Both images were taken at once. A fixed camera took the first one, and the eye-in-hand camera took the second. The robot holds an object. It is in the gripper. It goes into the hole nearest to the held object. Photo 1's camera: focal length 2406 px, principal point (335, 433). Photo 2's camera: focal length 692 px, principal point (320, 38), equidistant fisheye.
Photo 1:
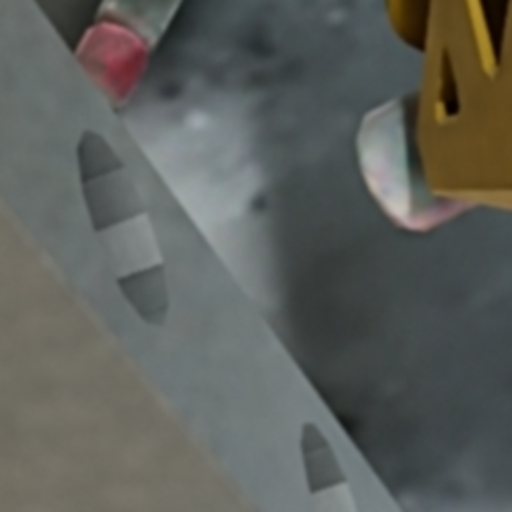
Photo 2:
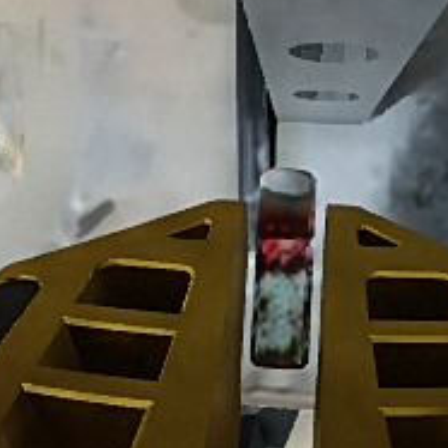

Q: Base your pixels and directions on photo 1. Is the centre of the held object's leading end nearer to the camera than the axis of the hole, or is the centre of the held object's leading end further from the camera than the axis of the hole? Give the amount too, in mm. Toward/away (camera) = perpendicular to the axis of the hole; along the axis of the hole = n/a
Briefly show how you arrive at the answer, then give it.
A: Photo 1: leading end at (381, 179), hole at (124, 228)
Photo 2: leading end at (289, 173), hole at (334, 53)
Let g be the gap along the axis, d the offset away from photo 1's camera, and s the offset downward in photo 1
s ≈ 3.0 mm
In photo 1 it looks 16.6 mm out along the axis: 0.96 g + 0.27 d = 16.6
In photo 2 it looks -5.9 mm across the axis (right is positive): 0.63 d - 0.78 s = -5.9
Solving: g = 18.9 mm, d = -5.7 mm
Final answer: Nearer, 5.7 mm
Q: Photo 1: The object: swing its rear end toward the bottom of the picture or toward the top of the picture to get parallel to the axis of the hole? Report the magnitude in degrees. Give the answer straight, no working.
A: Down, 6°
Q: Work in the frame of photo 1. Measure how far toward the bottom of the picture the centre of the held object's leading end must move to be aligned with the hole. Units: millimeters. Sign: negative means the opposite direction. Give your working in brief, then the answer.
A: Leading end at (381, 179), hole at (124, 228)
Gap along the axis ≈ 18.8 mm
Pushed straight in, it lands at (118, 278)
Its miss has a component of 44.6 px toward the bottom of the picture
Scale that way ≈ 14.98 px/mm
Offset = 44.6 / 14.98 = 3.0 mm
Final answer: -3.0
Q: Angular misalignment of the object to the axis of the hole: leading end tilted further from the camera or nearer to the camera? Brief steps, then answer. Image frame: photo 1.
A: If it were straight, the object would be seen about 81° from end-on
It's seen about 73° from end-on
Its rear end leans 81 - 73 = 8° nearer to the camera, so its leading end points further from the camera
Final answer: Further
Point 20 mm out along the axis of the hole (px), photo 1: (395, 125)
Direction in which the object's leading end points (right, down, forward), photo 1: [-0.85, 0.40, 0.35]
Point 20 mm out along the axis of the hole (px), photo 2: (329, 183)
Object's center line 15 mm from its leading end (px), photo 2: (283, 275)
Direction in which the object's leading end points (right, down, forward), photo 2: [0.04, -0.91, 0.41]
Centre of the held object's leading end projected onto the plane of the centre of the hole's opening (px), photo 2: (295, 48)
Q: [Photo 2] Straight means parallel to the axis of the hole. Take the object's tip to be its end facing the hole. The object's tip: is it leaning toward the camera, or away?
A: away
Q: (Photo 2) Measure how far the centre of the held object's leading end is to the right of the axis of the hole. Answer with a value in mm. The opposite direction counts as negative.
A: -5.9
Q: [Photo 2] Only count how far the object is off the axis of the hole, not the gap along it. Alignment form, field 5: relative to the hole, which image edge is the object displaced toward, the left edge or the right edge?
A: Left edge
